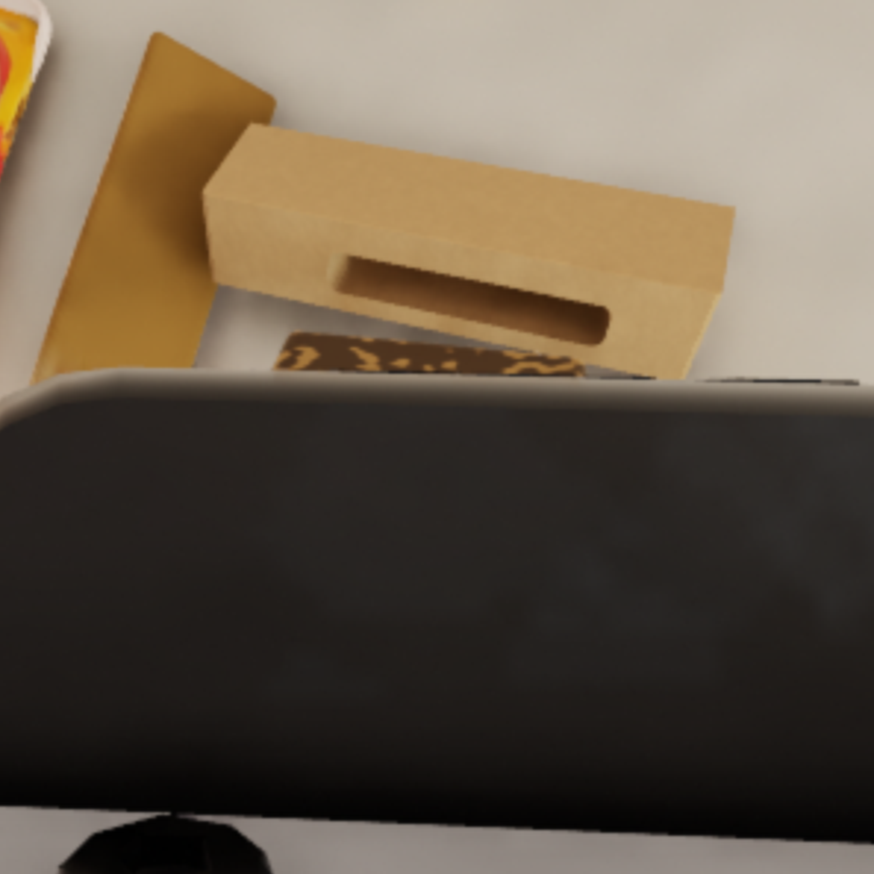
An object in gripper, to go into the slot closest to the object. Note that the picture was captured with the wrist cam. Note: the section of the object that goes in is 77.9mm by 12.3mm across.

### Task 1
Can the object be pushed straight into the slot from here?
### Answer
Not yet. Tilt the object's tail end 4.1° left and 12.0° away from the camera, pivoting on its leading end. Roll it 3.5° clockwise, as seen from its tail end. Move the object 1.7 mm right. Then slide it straight in.
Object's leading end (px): (432,358)
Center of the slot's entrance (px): (463,298)
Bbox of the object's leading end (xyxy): [290, 327, 586, 391]
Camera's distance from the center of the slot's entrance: 27.0 cm
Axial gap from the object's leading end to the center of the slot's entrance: 26.3 mm
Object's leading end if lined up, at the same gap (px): (438,360)
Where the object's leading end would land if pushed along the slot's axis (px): (457,297)
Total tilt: 12.7°
